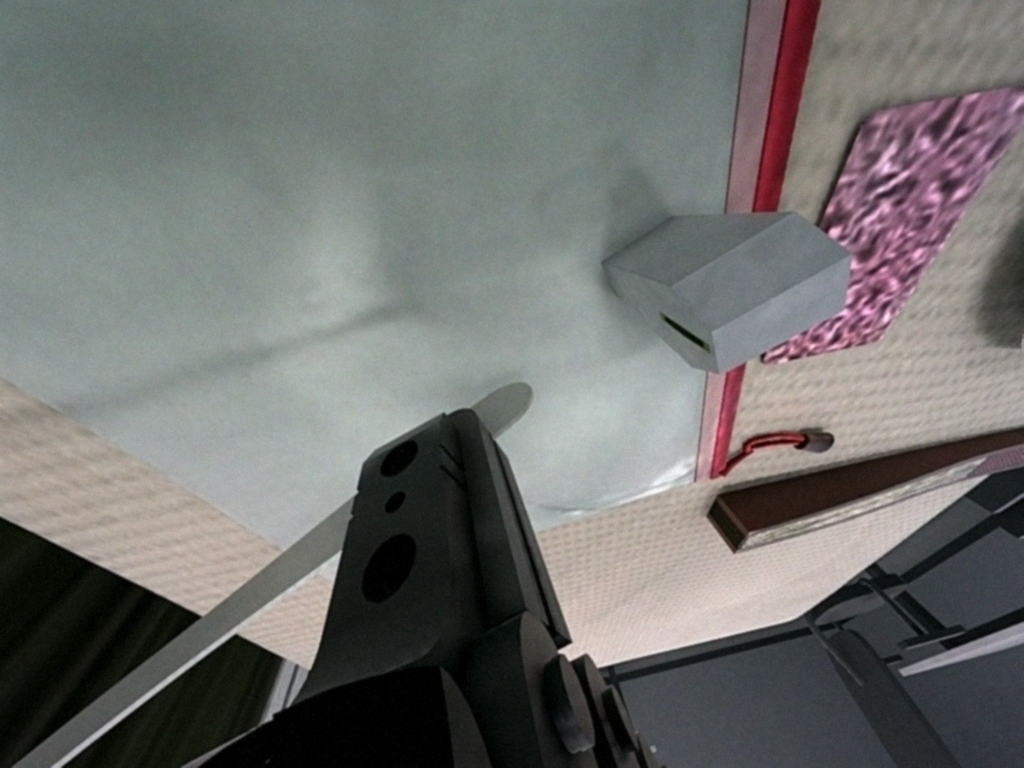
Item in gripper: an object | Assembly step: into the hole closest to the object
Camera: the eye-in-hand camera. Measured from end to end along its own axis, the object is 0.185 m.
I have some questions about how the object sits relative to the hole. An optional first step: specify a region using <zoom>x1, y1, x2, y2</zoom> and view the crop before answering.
<zoom>430, 200, 750, 520</zoom>
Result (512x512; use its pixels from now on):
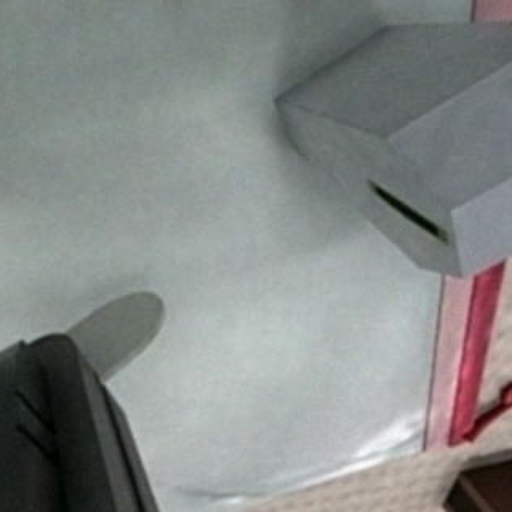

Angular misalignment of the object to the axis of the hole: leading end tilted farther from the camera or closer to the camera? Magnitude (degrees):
Farther, 20°

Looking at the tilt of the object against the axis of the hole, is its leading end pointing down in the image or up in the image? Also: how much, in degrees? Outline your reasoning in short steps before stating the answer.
Leading end at [159, 298]
10 mm back along its center line: [104, 341]
If it were straight, that would be at [102, 332]
The difference has a component of 9.2 px down in the image
At about 6.96 px/mm, that's 9.2 / 6.96 = 1.3 mm
Its tail end leans asin(1.3 / 10) = 7° that way, so its leading end points up in the image
So: Up, 7°

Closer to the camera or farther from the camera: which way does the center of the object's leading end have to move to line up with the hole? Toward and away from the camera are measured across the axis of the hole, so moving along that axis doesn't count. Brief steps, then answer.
Leading end at [159, 298], hole at [404, 210]
Gap along the axis ≈ 35.1 mm
Pushed straight in, it lands at [391, 162]
Its miss has a component of 15.1 px closer to the camera
Scale that way ≈ 2.92 px/mm
Offset = 15.1 / 2.92 = 5.2 mm
So: Farther

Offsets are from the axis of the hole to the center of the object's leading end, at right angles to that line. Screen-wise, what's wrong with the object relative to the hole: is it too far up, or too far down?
It's too far up on the screen.

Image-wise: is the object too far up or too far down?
Too far up

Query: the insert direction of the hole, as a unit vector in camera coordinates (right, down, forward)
[0.84, -0.51, -0.19]

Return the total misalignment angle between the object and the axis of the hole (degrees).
22°
